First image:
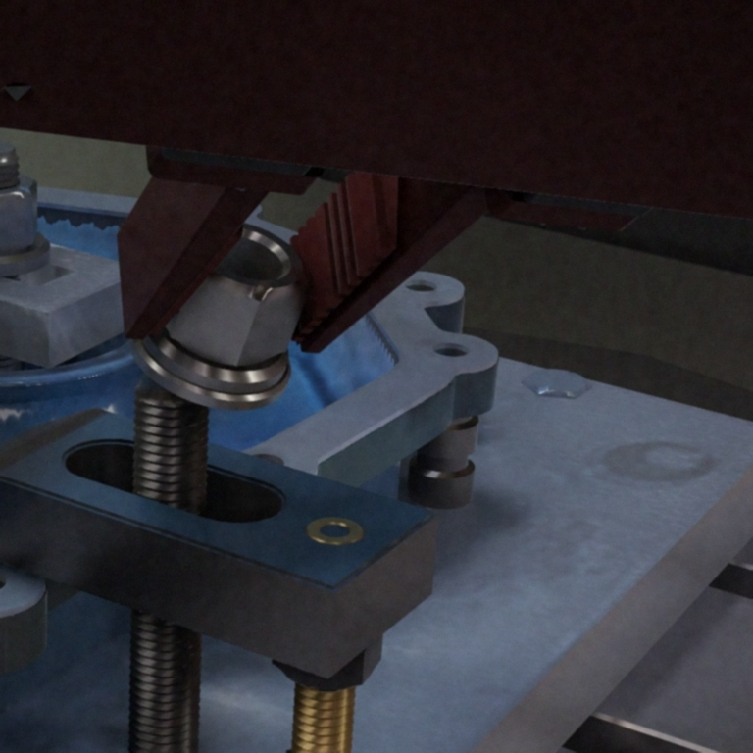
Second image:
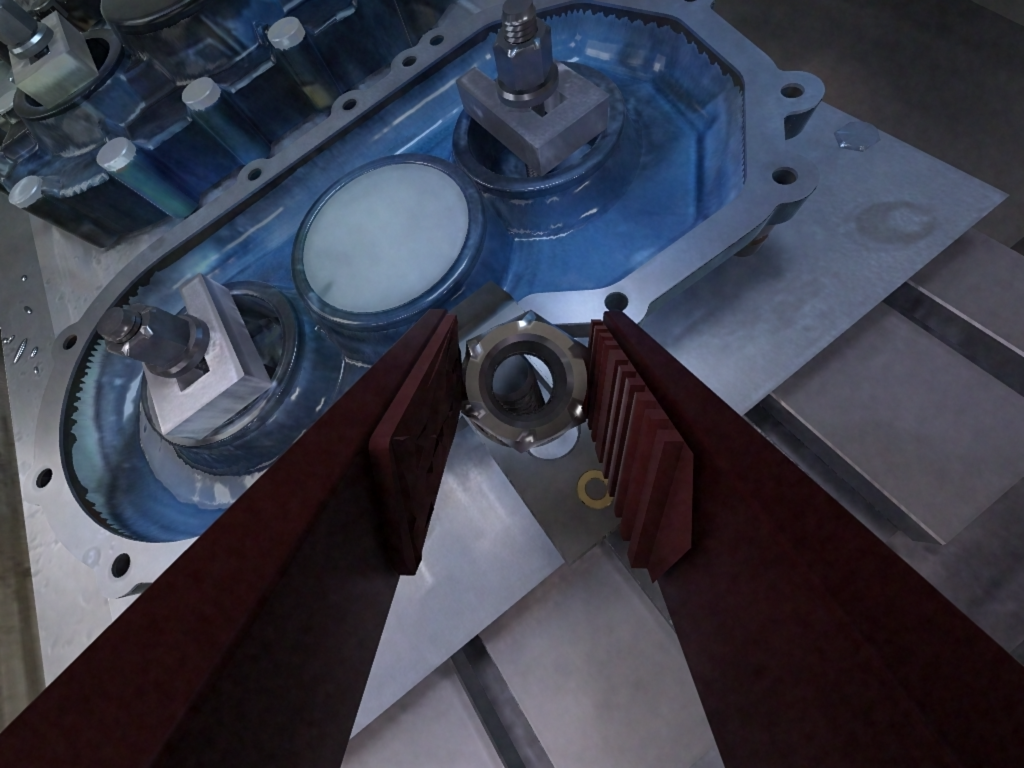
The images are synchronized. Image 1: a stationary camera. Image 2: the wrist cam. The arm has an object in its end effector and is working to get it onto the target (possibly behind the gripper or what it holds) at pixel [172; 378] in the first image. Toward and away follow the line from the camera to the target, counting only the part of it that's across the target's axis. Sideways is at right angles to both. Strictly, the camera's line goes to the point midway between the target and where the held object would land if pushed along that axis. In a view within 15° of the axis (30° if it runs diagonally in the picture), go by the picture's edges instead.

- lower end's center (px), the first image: (209, 358)
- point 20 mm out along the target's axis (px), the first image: (174, 282)
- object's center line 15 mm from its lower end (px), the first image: (231, 296)
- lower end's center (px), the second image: (522, 384)
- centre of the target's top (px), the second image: (505, 372)
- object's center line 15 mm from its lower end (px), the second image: (524, 382)
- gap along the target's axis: 5.6 mm
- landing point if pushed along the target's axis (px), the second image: (525, 390)
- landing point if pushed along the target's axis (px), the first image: (208, 385)
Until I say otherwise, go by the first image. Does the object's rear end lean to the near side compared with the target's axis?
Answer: yes
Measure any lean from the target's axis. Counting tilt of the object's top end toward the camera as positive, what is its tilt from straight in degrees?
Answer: 12°
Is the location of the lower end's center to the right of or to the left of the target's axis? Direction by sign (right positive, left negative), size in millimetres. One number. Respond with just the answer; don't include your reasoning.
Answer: 7.0
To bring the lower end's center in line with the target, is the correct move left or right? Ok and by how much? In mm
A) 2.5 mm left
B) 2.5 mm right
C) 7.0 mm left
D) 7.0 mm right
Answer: C
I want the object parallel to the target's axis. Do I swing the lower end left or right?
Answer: right
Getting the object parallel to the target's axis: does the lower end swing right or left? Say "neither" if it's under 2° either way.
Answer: right
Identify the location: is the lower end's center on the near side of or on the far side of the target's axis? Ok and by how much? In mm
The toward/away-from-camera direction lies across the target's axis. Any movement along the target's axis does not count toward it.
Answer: 3.2 mm to the near side
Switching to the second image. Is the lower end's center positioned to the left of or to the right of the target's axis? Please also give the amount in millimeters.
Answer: 2.4 mm right
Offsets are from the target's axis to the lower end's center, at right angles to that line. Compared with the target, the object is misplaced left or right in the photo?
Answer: Right
